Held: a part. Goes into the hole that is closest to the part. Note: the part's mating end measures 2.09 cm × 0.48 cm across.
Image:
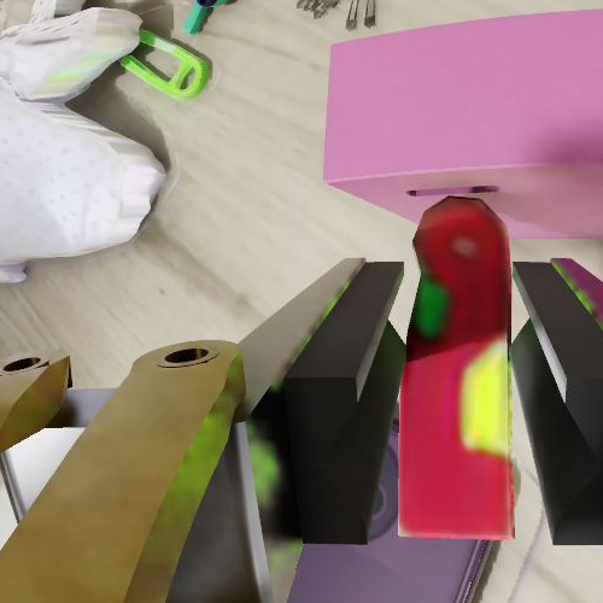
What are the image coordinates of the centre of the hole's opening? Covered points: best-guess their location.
(452, 190)

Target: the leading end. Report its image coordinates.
(461, 197)

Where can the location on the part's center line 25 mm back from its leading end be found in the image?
(460, 311)

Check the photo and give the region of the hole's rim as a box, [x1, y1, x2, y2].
[407, 185, 500, 196]

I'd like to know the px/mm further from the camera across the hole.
1.1

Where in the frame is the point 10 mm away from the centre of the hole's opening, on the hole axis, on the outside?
(451, 235)

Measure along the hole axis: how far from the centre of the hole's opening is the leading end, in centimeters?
0.25 cm

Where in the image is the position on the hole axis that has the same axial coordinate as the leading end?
(452, 201)

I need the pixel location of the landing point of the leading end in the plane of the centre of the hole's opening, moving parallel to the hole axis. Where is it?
(461, 186)

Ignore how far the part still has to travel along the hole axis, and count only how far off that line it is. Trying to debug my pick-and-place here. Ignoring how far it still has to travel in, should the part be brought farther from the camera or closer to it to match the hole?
Farther

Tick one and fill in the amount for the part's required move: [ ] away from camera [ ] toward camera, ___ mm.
Away from camera, 4.2 mm

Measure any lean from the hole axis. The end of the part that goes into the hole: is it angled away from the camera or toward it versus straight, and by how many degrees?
Away from the camera, 8.1°

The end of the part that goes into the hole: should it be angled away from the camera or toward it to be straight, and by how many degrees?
Toward the camera, 8.1°

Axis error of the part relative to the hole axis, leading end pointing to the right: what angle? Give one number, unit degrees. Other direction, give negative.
-0.9

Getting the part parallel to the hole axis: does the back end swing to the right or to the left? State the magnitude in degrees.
0.9° left

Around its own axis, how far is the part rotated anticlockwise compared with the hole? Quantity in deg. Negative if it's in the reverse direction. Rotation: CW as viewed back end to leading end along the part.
-18.0

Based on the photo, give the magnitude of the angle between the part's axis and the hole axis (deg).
8.2
